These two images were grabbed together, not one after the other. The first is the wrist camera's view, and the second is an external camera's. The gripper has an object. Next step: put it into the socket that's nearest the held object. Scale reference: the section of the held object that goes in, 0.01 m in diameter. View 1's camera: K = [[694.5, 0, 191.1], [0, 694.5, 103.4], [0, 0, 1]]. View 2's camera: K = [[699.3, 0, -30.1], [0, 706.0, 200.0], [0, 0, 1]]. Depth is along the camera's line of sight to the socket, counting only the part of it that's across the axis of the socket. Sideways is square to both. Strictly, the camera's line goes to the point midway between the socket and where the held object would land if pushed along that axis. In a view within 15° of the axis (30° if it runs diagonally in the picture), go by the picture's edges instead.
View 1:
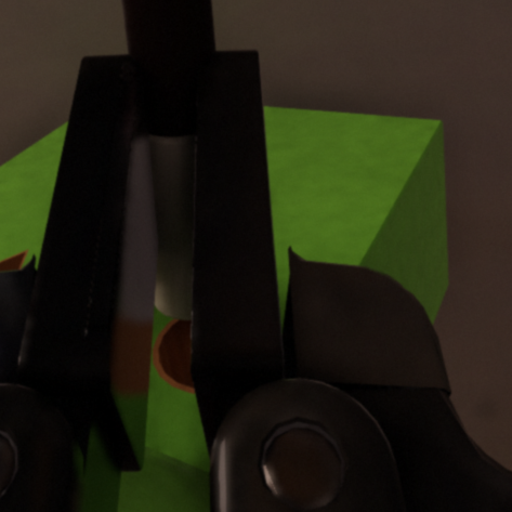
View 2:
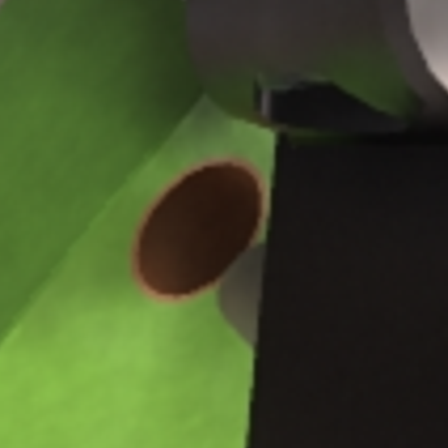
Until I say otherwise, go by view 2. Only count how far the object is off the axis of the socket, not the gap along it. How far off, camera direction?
2.7 mm too far from the camera.
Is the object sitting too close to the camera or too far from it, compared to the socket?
Too far
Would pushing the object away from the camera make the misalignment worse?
Yes
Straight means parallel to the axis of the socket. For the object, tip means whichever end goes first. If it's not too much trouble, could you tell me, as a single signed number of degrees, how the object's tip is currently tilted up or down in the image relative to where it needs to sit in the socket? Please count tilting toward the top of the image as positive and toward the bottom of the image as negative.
+5°
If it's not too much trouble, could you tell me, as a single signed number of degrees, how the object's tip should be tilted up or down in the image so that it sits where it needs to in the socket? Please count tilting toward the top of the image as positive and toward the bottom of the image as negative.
-5°
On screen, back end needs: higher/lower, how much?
Higher, 5°
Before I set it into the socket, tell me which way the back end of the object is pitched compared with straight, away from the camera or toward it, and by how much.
Toward the camera by 5°
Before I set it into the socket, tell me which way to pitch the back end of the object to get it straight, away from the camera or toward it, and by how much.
Away from the camera by 5°
